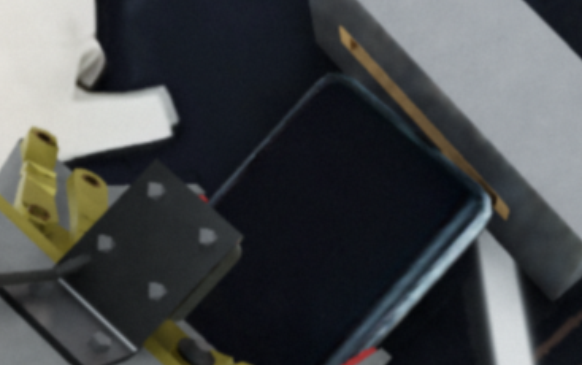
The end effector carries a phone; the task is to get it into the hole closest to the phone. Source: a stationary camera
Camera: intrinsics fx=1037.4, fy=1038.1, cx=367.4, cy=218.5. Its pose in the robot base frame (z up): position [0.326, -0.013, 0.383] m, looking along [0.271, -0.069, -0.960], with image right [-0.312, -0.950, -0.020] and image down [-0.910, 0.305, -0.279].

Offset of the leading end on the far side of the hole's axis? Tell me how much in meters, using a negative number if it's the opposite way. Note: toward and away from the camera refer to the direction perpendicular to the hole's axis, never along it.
-0.002
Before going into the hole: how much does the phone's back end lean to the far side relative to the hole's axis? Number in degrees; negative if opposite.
3
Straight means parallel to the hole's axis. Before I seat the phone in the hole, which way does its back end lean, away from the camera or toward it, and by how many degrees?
Away from the camera, by 3 degrees.
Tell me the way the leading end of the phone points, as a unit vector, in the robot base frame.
[0.49, -0.87, 0.09]
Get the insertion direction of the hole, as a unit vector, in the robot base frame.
[0.37, -0.93, 0.00]
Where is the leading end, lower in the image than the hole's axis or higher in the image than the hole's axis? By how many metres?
lower, 0.003 m
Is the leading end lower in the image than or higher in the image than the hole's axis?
lower
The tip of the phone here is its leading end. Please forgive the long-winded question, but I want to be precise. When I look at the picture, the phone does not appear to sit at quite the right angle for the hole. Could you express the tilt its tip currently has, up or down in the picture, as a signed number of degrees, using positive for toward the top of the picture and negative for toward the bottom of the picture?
+9°
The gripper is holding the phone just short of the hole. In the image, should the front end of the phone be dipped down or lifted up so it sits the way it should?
down
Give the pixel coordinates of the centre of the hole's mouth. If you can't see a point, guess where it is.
(421, 121)
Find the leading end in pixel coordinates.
(417, 134)
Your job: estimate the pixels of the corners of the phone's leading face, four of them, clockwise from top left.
(342, 67), (494, 194), (493, 202), (345, 78)
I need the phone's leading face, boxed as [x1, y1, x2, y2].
[342, 67, 494, 202]
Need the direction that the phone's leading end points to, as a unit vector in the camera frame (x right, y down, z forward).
[0.67, -0.74, 0.11]
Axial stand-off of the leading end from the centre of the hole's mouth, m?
0.005 m
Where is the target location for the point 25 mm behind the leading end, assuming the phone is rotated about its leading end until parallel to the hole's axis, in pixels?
(361, 179)
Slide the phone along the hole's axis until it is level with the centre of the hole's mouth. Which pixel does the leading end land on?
(427, 126)
